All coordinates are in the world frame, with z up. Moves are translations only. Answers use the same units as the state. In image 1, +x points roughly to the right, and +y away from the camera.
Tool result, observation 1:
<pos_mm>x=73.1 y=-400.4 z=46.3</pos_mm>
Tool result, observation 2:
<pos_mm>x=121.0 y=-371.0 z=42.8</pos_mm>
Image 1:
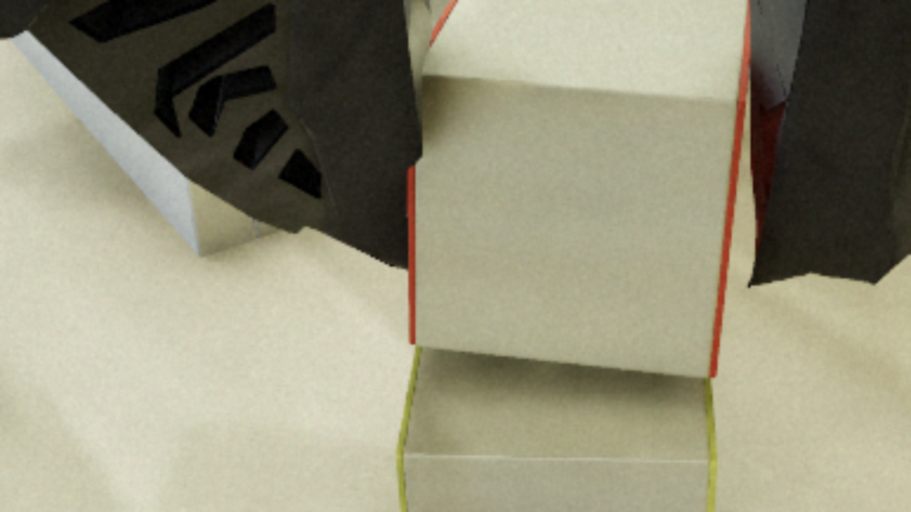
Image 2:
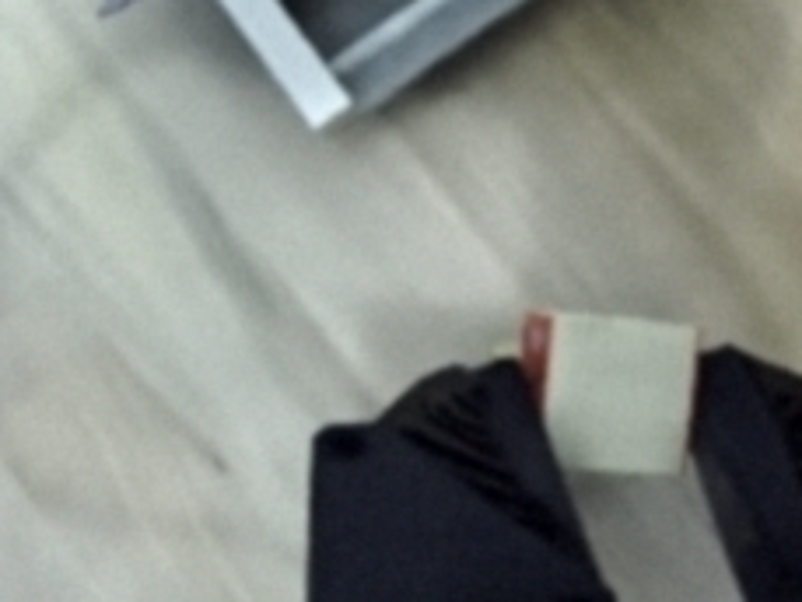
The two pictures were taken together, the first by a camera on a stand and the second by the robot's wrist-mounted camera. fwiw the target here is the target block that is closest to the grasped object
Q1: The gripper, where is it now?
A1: x=121.0 y=-371.0 z=42.8
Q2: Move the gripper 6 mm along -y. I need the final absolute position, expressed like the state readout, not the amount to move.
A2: x=121.0 y=-377.0 z=42.8
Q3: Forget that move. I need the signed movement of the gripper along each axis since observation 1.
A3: x=47.9 y=29.4 z=-3.5
